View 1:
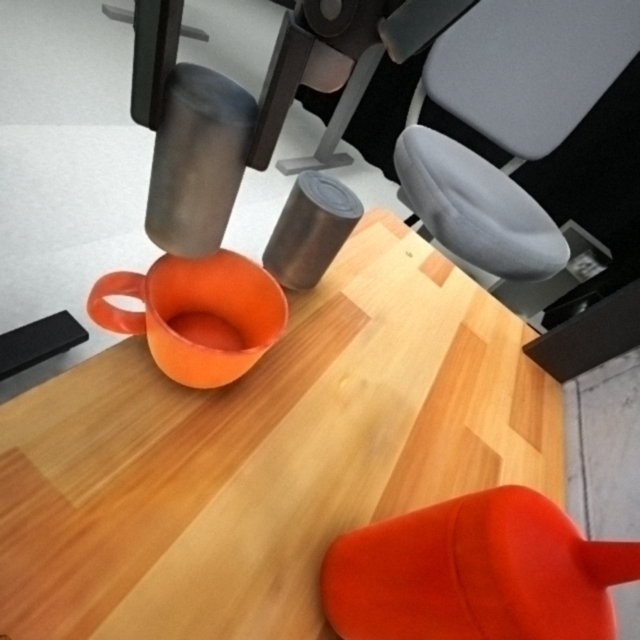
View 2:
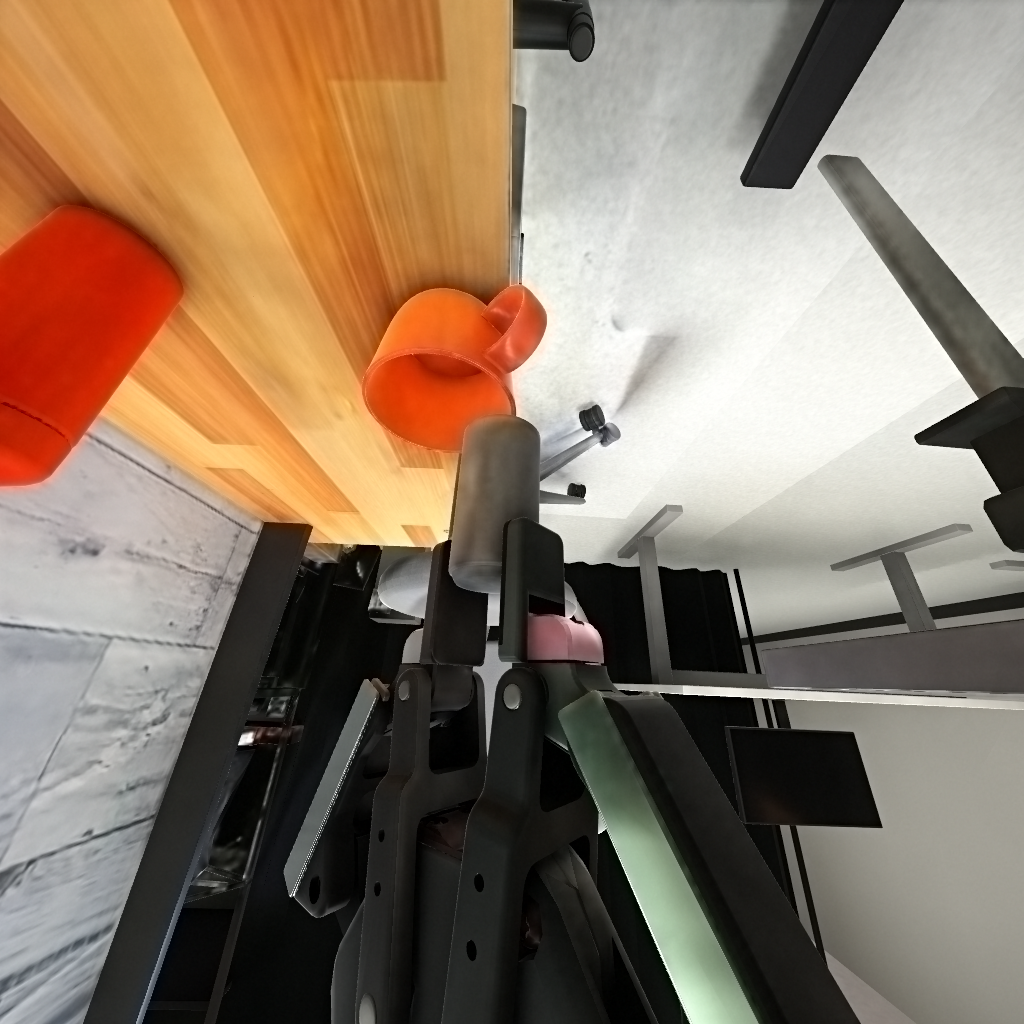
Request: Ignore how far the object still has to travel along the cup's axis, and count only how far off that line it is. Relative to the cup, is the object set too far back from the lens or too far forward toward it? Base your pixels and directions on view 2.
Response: Too far forward toward the lens, 5 mm.
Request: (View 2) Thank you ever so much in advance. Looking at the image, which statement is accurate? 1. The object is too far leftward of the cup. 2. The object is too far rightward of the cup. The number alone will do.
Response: 2
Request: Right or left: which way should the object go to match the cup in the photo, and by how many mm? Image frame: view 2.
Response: Left, 24 mm
